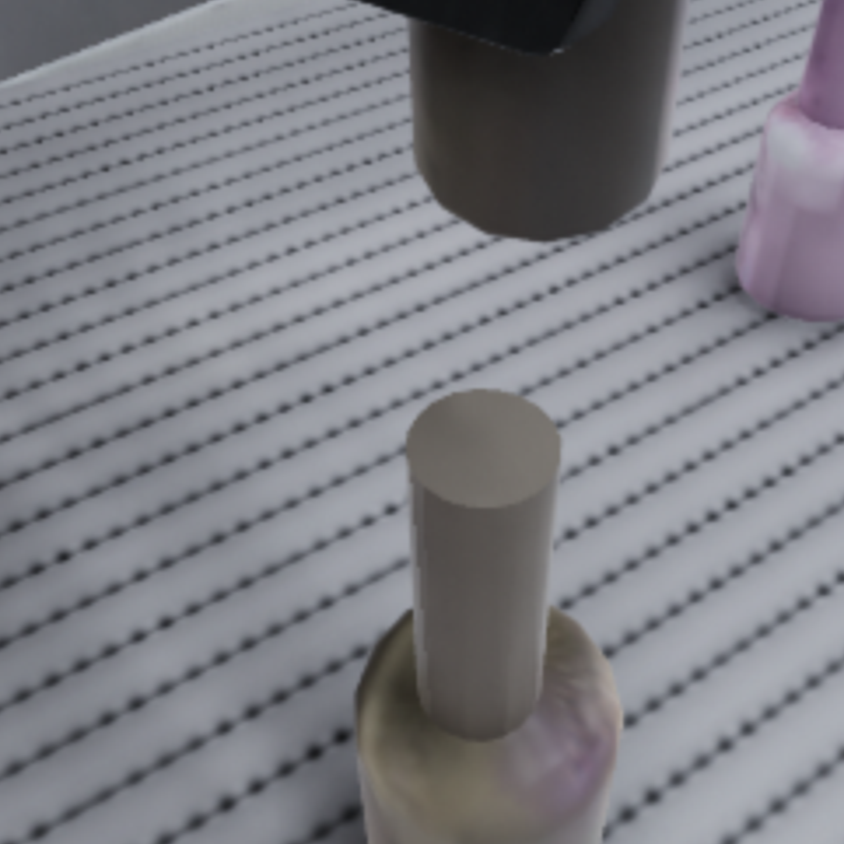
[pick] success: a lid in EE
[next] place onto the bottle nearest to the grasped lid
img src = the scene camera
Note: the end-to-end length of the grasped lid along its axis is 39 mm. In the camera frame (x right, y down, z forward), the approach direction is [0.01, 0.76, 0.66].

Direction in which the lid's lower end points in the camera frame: [0.04, 0.62, 0.79]

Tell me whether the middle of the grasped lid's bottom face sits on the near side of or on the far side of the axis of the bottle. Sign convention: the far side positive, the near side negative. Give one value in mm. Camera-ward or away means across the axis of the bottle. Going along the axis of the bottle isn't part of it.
1.9

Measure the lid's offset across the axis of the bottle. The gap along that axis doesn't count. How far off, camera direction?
1.9 mm too far from the camera.
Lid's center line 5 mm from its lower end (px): (542,93)

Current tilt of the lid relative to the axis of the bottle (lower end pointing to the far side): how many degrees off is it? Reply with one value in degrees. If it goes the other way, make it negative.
11

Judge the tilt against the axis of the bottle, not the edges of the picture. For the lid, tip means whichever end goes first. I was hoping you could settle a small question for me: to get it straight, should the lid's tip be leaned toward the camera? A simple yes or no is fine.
Yes
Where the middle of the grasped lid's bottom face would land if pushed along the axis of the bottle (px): (523,428)
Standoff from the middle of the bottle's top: 25.1 mm
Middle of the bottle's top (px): (483,445)
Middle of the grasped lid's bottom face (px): (539,154)
